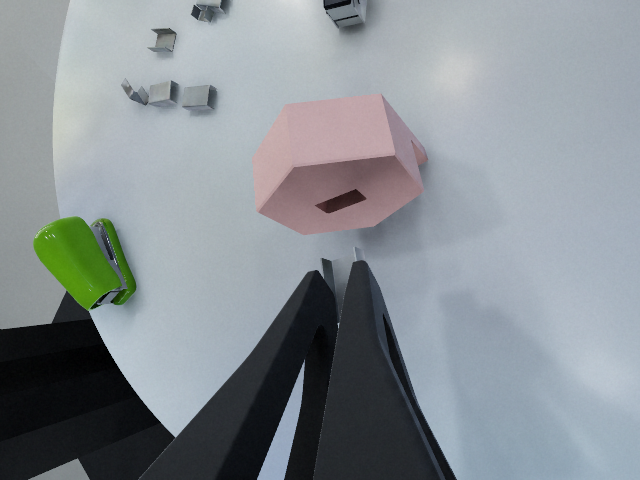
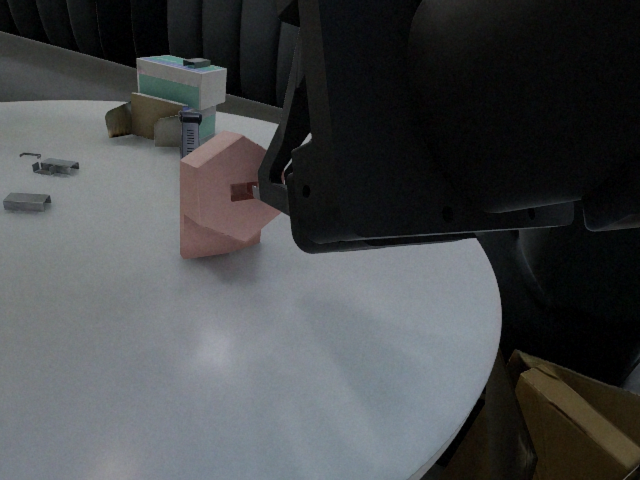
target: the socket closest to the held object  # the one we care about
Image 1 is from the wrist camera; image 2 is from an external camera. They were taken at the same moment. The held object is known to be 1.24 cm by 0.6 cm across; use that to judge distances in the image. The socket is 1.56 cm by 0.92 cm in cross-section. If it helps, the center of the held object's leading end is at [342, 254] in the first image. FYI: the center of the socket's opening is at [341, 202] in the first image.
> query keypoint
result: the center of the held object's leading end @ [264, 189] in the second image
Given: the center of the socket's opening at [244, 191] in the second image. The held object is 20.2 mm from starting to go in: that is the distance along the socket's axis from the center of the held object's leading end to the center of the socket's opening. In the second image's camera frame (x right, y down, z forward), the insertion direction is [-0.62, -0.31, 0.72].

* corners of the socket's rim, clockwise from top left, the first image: [314, 205], [355, 188], [367, 199], [327, 214]
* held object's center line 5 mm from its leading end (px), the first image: [344, 270]
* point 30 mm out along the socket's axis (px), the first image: [355, 288]
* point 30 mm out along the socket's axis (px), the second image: [275, 205]
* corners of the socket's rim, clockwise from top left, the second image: [230, 184], [257, 181], [257, 198], [230, 202]
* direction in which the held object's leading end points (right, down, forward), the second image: [-0.60, -0.33, 0.73]
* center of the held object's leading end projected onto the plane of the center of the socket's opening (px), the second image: [244, 180]
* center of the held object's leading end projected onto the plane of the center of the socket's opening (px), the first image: [332, 196]
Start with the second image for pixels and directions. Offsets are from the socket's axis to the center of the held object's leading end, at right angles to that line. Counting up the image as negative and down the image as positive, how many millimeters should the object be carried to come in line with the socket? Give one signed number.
+5.1 mm
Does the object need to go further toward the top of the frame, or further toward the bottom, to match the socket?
Further toward the bottom
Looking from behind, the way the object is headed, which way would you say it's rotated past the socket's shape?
Counterclockwise.
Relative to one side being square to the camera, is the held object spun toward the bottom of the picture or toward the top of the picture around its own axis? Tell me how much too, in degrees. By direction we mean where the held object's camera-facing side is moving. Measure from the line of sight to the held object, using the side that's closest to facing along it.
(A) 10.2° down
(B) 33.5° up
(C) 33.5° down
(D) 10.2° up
C
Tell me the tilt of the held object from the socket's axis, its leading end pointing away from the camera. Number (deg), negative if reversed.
+0.7
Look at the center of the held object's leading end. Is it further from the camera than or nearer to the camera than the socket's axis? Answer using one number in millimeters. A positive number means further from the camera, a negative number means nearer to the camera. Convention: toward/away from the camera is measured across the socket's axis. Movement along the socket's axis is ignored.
-2.7
